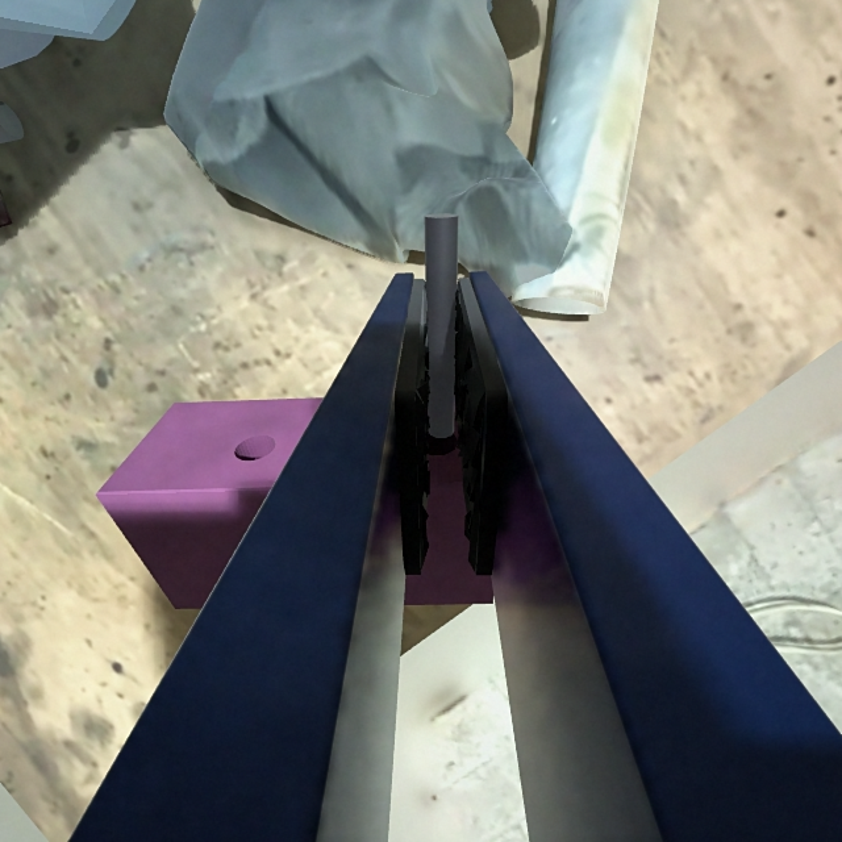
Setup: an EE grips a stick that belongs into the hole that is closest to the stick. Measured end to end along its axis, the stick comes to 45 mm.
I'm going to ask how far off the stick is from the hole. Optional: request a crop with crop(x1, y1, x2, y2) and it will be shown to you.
crop(350, 280, 540, 470)
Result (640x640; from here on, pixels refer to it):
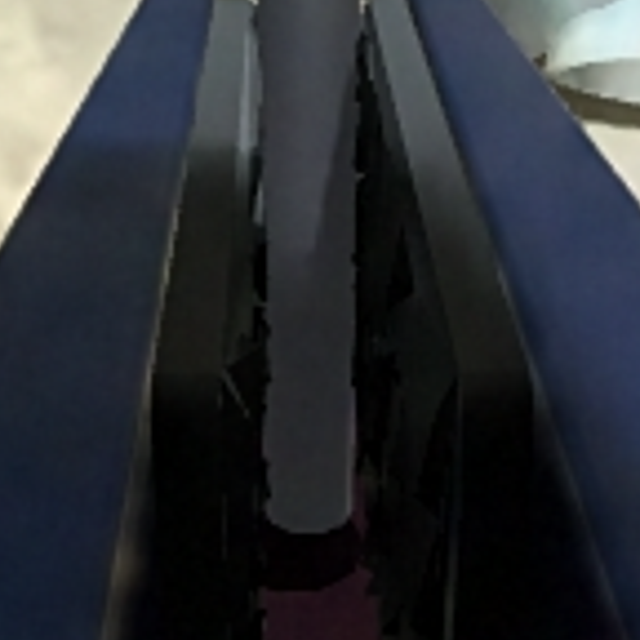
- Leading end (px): x=307, y=509
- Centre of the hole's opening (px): x=295, y=546
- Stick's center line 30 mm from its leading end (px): x=308, y=71
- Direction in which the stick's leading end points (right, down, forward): [0.02, 0.85, 0.53]
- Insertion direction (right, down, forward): [0.05, 0.81, 0.59]
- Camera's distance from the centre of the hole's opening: 9.7 cm

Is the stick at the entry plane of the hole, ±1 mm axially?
Yes
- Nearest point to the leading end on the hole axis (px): x=295, y=539
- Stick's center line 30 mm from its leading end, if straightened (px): x=296, y=83
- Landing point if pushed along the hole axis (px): x=308, y=517

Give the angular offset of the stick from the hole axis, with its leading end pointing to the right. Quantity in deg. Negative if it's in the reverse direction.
-1

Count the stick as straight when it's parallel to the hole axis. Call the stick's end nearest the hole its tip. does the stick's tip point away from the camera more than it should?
no

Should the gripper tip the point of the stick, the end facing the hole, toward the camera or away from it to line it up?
Away from it

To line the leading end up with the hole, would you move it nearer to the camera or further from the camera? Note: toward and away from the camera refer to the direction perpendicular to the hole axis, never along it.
Nearer

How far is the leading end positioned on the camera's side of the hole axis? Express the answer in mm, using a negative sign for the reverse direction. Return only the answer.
-3.2
